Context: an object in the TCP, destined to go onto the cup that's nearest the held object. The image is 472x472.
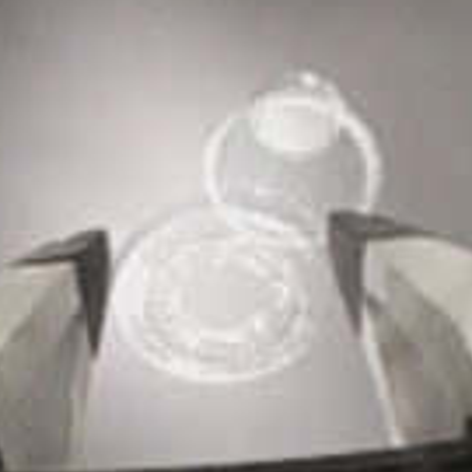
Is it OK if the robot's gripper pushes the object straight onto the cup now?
No. Tilt the object's rear end 9° left, pivoting on its leading end. Move the object 11.8 mm right and 5.9 mm towards the camera. Then push it straight on.
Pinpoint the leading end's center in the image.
x=221, y=282
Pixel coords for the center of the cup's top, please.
x=291, y=176
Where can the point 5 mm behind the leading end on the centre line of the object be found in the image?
x=222, y=297
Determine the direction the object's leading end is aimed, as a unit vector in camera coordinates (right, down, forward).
[-0.08, -0.50, 0.86]
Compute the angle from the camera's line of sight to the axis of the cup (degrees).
29°
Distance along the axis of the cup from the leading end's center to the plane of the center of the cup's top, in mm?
38.7 mm
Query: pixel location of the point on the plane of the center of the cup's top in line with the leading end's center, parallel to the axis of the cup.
x=240, y=189
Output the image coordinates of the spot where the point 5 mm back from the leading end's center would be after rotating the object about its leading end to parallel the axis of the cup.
x=218, y=297
